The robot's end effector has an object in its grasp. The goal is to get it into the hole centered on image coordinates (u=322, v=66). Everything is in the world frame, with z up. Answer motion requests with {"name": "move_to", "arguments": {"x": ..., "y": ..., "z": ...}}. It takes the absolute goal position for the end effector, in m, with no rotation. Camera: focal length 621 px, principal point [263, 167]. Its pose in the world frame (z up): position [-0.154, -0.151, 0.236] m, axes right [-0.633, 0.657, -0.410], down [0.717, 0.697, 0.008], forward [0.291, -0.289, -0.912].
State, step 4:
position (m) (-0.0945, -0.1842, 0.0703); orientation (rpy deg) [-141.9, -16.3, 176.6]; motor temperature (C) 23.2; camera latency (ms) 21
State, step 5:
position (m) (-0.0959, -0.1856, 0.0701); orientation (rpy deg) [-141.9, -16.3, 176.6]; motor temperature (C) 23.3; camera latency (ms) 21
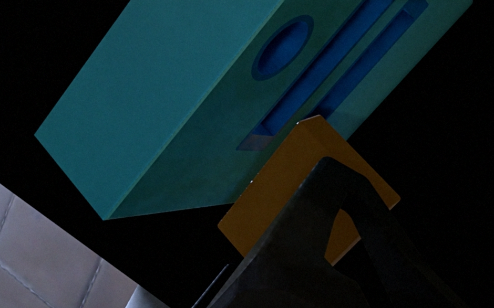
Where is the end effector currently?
(-0.0959, -0.1856, 0.0701)
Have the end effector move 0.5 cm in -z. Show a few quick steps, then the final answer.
Now at (-0.0959, -0.1856, 0.0701)
Move by (0.0000, 0.0000, -0.0050)
x: -0.0959 + 0.0000 = -0.0959
y: -0.1856 + 0.0000 = -0.1856
z: 0.0701 - 0.0050 = 0.0651
So: {"name": "move_to", "arguments": {"x": -0.0959, "y": -0.1856, "z": 0.0651}}
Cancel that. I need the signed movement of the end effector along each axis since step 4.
(-0.0014, -0.0014, -0.0002)
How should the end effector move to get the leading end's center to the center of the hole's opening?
{"name": "move_to", "arguments": {"x": -0.1328, "y": -0.1887, "z": 0.0852}}
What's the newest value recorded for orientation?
[-141.9, -16.3, 176.6]
